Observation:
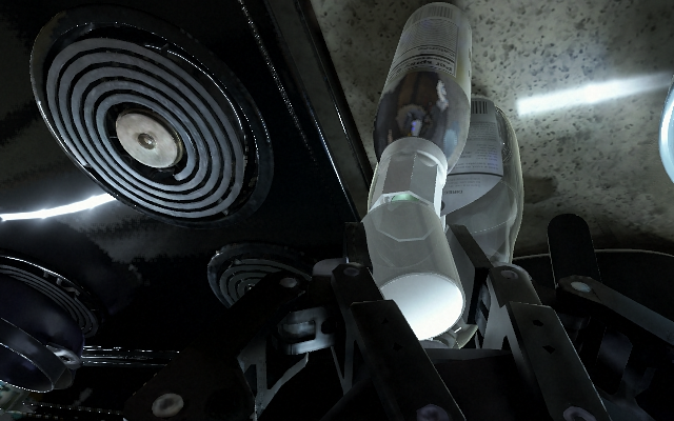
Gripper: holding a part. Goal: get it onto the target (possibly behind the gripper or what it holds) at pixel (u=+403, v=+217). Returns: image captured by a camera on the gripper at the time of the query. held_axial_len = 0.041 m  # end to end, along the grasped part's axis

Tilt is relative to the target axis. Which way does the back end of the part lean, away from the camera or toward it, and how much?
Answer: Toward the camera, 10 degrees.

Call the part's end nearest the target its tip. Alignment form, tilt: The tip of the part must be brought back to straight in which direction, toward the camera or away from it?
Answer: The tip must be brought back 10° toward the camera.

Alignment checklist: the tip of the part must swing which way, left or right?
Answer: right

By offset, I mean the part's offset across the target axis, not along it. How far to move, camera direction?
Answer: 2 mm toward the camera.

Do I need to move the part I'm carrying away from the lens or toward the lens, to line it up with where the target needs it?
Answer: I need to move it toward the lens.
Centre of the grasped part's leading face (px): (399, 236)
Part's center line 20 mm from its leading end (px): (406, 268)
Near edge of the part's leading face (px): (403, 199)
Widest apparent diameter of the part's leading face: 87 px
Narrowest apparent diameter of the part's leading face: 69 px
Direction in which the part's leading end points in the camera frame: [-0.02, -0.55, 0.84]
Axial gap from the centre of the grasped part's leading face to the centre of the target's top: 10 mm
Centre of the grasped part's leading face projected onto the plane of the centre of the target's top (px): (402, 220)
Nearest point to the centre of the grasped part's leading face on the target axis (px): (400, 233)
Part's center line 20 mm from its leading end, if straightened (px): (392, 273)
